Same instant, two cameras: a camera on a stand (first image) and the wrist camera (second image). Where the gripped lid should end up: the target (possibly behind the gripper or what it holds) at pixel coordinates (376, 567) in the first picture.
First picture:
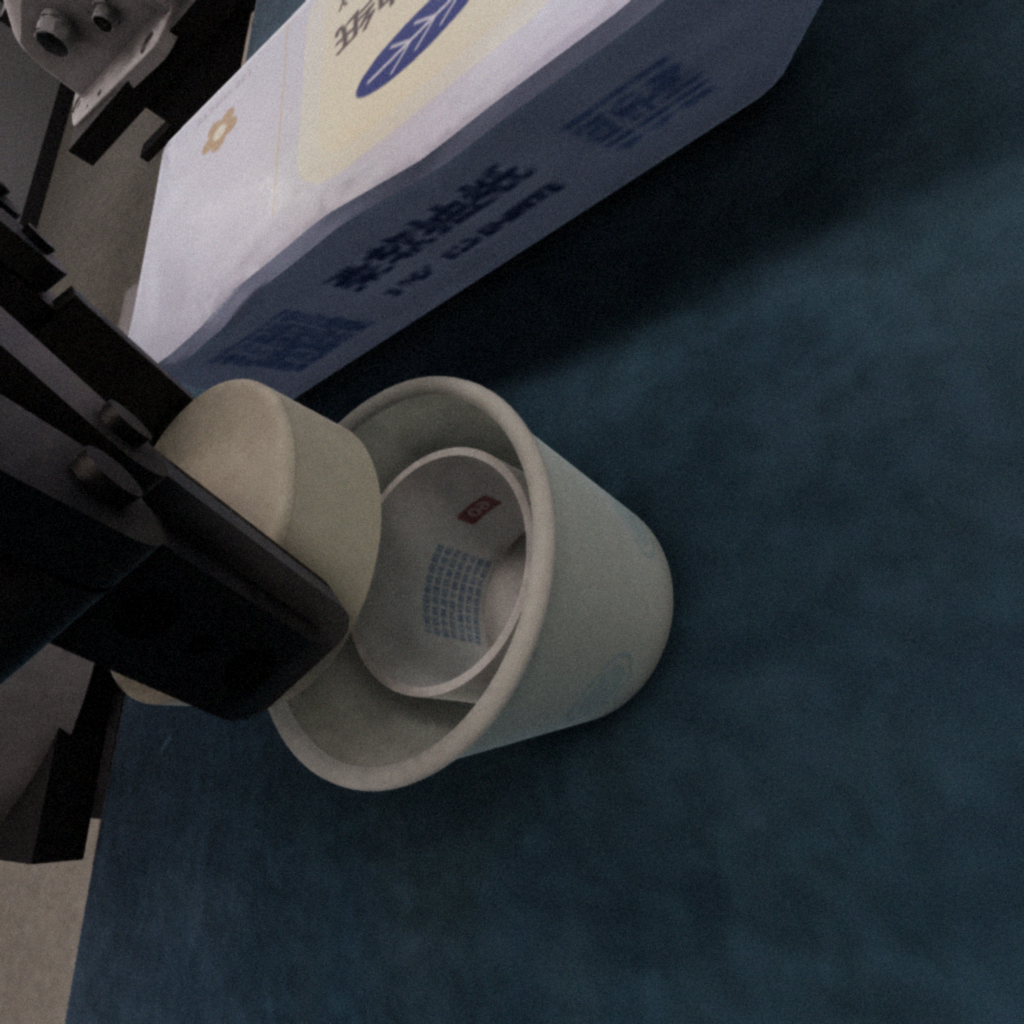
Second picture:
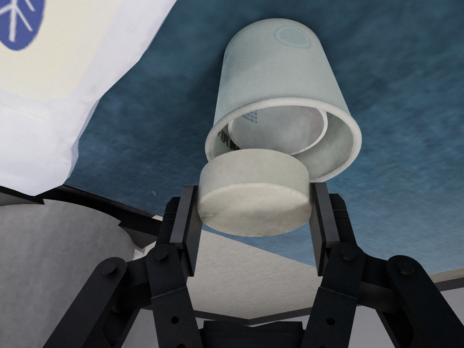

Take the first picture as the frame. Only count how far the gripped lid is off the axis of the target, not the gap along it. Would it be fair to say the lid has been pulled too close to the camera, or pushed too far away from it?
pushed
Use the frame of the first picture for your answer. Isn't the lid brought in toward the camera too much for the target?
No
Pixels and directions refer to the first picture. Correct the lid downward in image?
No
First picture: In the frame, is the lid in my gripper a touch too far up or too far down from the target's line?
down
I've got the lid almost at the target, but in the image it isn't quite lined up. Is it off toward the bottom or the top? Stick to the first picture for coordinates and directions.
bottom
